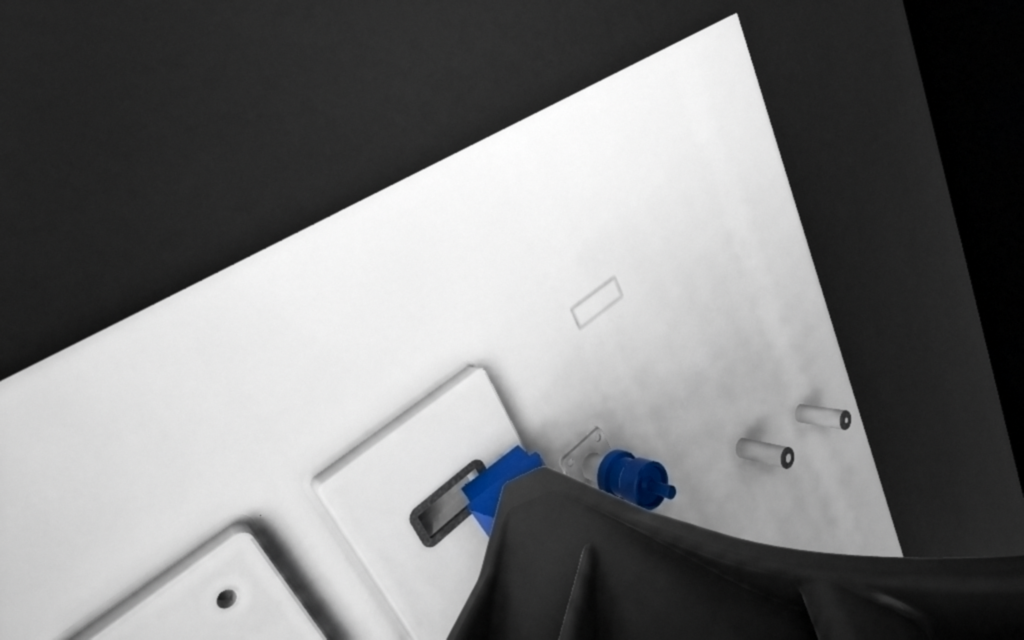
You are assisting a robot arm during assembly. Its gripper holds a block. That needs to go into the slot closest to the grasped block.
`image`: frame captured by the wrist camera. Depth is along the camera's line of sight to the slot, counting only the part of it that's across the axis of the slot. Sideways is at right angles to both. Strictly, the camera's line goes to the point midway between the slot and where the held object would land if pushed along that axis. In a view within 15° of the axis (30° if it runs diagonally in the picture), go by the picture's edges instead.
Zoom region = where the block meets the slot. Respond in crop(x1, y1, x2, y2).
crop(400, 350, 600, 550)
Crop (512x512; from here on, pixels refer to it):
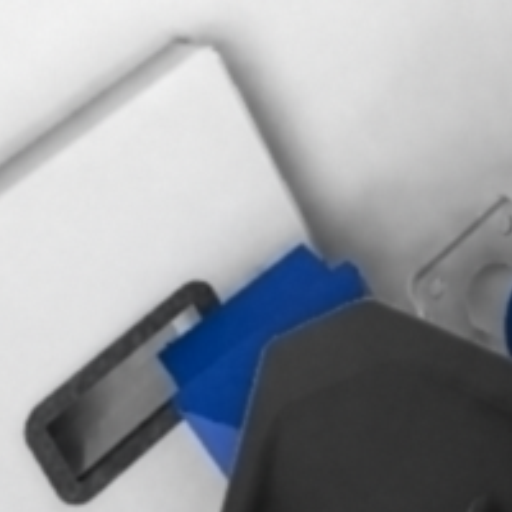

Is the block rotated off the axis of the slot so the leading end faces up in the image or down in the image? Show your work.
Leading end at (245, 321)
10 mm back along its center line: (285, 365)
If it were straight, that would be at (301, 345)
The difference has a component of 24.6 px down in the image
At about 10.8 px/mm, that's 24.6 / 10.8 = 2.3 mm
Its back end leans asin(2.3 / 10) = 13° that way, so its leading end points up in the image
So: up

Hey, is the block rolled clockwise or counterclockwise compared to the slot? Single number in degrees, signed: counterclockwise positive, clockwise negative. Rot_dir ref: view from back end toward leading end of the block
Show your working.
Across its leading end, its midline runs from (172, 378) to (317, 266)
Matched to the slot, that would run from (168, 372) to (320, 272)
So it's rolled about 5° counterclockwise
So: 5

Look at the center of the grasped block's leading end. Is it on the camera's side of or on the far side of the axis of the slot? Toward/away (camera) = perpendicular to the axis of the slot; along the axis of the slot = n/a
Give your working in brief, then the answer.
Leading end at (245, 321), slot at (138, 390)
Gap along the axis ≈ 2.9 mm
Pushed straight in, it lands at (230, 315)
Its miss has a component of 50.6 px away from the camera
Scale that way ≈ 8.28 px/mm
Offset = 50.6 / 8.28 = 6.1 mm
So: far side

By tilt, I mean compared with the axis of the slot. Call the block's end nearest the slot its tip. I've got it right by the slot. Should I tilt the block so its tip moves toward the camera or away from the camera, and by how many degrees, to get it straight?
Tip toward the camera, 3°

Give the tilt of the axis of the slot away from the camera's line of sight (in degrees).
33°

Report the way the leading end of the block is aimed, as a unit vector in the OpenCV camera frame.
[-0.40, -0.19, 0.90]
